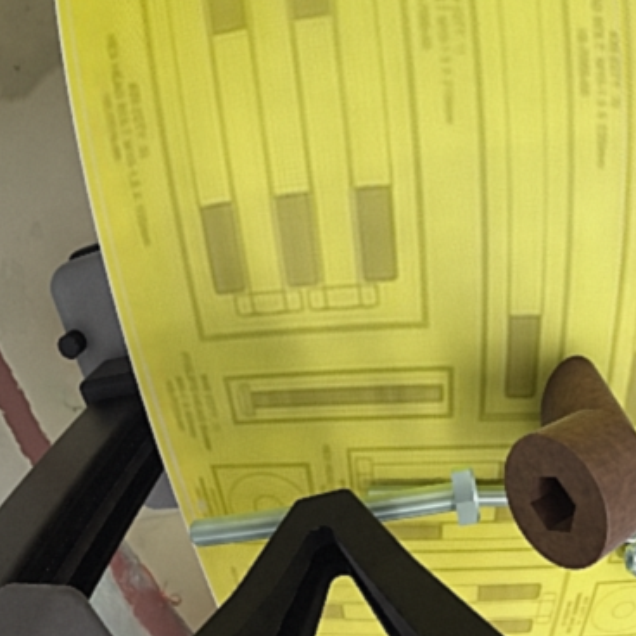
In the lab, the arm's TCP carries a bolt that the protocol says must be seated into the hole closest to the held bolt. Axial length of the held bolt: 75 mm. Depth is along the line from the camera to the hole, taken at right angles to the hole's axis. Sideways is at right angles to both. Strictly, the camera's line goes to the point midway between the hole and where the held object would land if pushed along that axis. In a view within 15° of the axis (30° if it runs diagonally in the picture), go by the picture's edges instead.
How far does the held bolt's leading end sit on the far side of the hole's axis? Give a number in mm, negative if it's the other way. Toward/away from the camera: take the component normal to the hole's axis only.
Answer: 7
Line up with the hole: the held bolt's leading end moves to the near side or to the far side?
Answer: near side
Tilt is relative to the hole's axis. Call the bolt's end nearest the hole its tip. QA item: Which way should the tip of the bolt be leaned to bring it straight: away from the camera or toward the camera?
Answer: The tip should be leaned 30.0° away from the camera.
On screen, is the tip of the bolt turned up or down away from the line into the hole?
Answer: down
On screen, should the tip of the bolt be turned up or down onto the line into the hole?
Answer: up
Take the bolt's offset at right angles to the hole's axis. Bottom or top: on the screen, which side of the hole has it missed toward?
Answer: top
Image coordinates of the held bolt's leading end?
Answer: [476, 492]
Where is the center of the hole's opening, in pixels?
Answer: [551, 504]
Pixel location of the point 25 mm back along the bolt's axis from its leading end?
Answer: [375, 508]
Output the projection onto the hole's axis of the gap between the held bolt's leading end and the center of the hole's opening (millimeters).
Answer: 13
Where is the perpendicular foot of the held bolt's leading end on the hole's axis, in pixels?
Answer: [512, 526]
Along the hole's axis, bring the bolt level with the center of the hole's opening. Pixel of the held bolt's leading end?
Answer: [515, 473]
